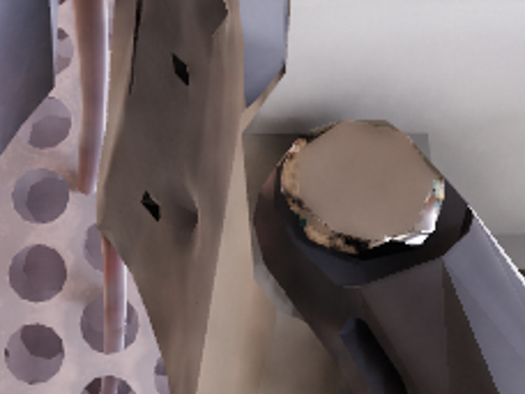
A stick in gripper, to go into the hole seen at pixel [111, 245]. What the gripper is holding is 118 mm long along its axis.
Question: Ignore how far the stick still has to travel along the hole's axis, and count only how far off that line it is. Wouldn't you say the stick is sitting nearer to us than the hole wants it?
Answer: No
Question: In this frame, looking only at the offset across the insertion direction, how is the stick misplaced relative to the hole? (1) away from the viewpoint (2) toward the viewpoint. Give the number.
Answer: 1
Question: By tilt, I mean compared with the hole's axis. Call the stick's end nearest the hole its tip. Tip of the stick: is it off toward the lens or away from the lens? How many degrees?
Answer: Away from the lens, 3°
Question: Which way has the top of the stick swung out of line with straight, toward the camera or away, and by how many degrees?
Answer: Toward the camera, 3°
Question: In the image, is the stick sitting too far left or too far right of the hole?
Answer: Left
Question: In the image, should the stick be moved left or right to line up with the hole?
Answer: Right
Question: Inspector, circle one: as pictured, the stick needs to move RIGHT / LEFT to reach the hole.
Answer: Right
